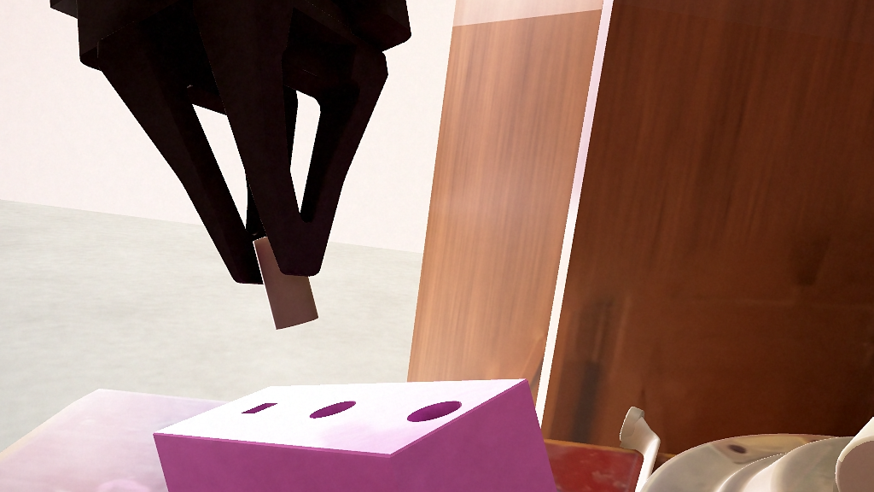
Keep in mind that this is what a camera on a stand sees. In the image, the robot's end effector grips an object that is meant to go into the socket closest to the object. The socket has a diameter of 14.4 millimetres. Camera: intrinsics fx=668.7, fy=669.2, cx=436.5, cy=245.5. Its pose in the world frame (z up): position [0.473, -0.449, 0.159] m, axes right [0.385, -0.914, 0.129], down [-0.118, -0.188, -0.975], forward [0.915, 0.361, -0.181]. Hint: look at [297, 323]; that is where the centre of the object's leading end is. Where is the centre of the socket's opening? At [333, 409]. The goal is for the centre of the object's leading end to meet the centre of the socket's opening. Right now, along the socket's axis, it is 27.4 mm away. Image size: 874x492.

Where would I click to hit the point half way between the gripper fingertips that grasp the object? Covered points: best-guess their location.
[277, 279]
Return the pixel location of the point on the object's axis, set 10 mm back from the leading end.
[288, 291]
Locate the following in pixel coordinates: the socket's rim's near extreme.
[334, 414]
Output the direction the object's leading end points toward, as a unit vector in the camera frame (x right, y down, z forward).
[0.25, 0.97, 0.00]
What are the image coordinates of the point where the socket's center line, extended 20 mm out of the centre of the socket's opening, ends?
[315, 344]
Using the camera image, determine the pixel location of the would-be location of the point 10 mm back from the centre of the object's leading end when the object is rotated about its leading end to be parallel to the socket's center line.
[288, 291]
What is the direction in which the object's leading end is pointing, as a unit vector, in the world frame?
[-0.02, -0.41, -0.91]
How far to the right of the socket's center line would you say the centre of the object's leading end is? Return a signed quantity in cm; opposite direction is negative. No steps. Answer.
-0.4
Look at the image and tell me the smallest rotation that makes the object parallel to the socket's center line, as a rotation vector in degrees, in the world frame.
[0, -1, 0]
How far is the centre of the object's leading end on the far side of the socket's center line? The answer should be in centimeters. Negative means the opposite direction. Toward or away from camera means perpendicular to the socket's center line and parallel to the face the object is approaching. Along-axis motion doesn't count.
+0.2
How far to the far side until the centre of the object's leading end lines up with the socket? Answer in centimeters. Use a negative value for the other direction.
-0.2
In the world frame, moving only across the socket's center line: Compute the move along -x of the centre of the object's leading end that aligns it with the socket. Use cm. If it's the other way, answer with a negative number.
-0.1
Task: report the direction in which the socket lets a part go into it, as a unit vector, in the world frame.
[0.00, -0.41, -0.91]
